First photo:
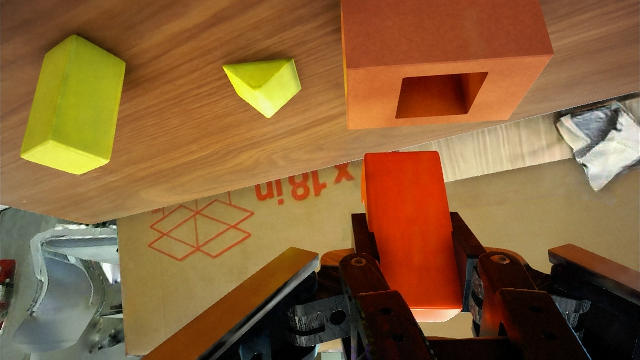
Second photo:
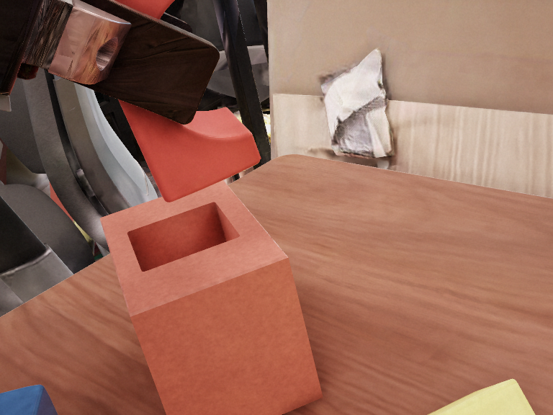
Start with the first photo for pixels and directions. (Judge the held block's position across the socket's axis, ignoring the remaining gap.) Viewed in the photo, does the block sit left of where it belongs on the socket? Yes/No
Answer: Yes
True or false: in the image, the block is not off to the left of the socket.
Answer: False
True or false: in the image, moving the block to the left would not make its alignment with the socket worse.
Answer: False
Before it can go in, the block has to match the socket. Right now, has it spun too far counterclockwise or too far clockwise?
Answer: clockwise
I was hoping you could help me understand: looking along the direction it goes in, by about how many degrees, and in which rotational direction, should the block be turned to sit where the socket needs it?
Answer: 2° counterclockwise
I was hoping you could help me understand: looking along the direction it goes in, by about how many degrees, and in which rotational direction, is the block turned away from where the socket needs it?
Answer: 2° clockwise
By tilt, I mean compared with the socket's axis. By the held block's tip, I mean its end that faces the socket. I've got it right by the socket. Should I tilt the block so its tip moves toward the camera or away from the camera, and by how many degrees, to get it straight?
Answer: Tip toward the camera, 6°
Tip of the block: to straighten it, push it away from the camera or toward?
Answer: Toward
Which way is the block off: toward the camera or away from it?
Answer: Away from the camera, 6.8 mm.
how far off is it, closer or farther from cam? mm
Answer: farther, 6.8 mm
